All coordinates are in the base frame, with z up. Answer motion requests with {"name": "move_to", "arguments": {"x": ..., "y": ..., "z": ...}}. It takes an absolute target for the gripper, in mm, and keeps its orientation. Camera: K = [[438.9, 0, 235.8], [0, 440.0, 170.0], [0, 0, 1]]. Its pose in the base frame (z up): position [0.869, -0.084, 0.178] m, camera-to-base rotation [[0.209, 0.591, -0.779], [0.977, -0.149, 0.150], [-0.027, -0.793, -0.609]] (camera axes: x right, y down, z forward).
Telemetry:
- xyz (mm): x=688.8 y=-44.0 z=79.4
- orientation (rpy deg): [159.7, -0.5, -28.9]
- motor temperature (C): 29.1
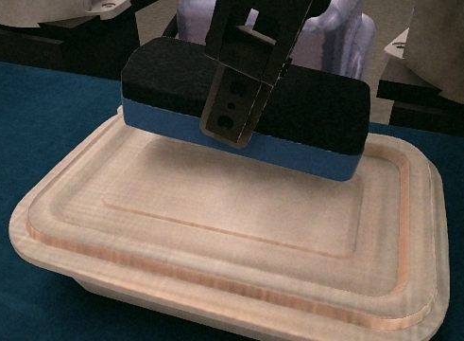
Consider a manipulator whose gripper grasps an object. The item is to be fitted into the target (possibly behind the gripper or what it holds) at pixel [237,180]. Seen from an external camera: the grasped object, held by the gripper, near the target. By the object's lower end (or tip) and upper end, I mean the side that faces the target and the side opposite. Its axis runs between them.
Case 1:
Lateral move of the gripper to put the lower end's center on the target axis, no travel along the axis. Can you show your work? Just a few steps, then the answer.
Now at x=688.8 y=-44.0 z=79.4
Move by x=26.6 y=-7.3 z=0.0
x: 688.8 + 26.6 = 715.4
y: -44.0 - 7.3 = -51.3
z: 79.4 + 0.0 = 79.4
=> {"name": "move_to", "arguments": {"x": 715.4, "y": -51.3, "z": 79.4}}
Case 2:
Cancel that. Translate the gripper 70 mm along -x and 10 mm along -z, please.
{"name": "move_to", "arguments": {"x": 618.8, "y": -44.0, "z": 69.4}}
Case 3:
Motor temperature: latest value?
29.1 C
